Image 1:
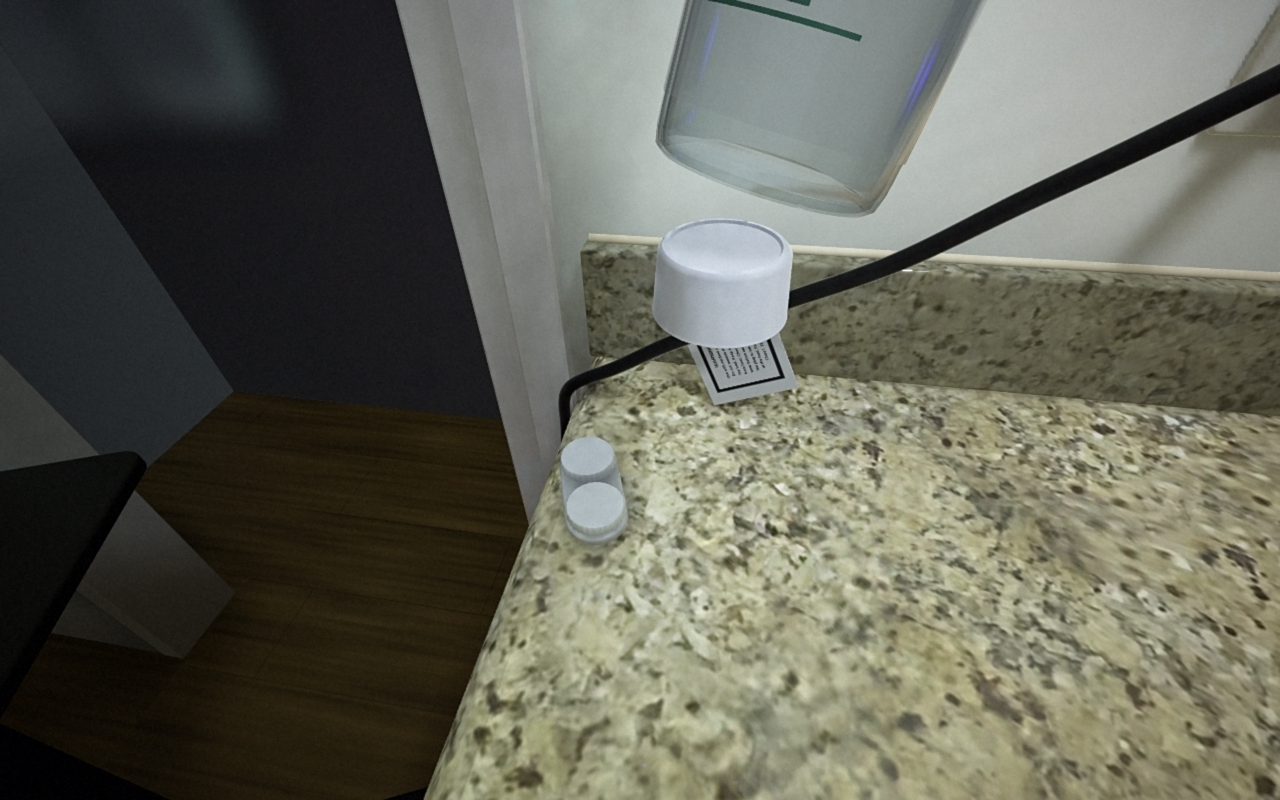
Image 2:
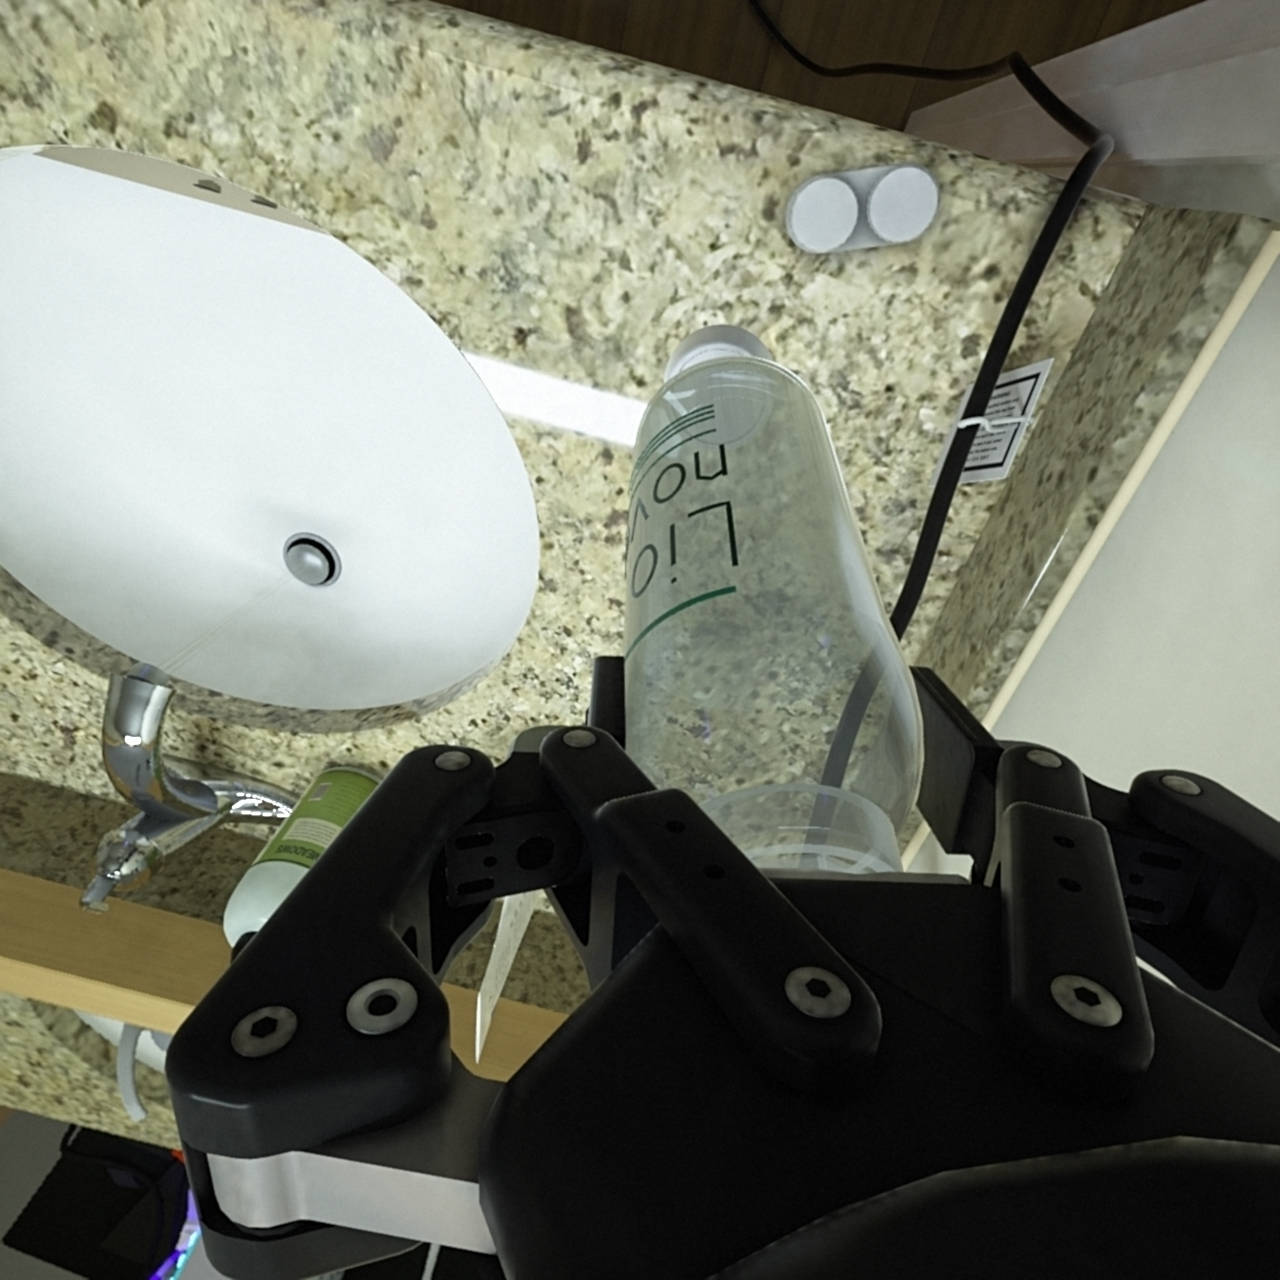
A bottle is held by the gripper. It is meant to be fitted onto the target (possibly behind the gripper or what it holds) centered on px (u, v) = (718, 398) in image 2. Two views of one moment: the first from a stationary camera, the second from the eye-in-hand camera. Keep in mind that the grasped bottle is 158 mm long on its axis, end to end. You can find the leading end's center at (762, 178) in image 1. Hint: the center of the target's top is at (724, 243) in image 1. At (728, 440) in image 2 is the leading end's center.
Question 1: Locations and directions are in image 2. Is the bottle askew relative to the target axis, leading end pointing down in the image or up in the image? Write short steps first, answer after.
Leading end at (728, 440)
50 mm back along its center line: (742, 549)
If it were straight, that would be at (723, 500)
The difference has a component of 51.2 px down in the image
At about 3.79 px/mm, that's 51.2 / 3.79 = 13.5 mm
Its back end leans asin(13.5 / 50) = 16° that way, so its leading end points up in the image
So: Up

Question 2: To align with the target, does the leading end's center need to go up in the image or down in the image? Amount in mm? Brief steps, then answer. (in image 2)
Leading end at (728, 440), target at (718, 398)
Gap along the axis ≈ 14.4 mm
Pushed straight on, it lands at (729, 427)
Its miss has a component of 28.4 px down in the image
Scale that way ≈ 3.26 px/mm
Offset = 28.4 / 3.26 = 8.7 mm
So: 8.7 mm up
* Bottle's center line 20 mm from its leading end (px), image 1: (796, 85)
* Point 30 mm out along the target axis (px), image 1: (736, 112)
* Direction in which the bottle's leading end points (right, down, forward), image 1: [-0.25, 0.81, 0.54]
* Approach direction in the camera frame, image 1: [0.02, 0.75, 0.66]
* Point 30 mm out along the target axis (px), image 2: (714, 425)
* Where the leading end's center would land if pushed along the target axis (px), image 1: (755, 235)
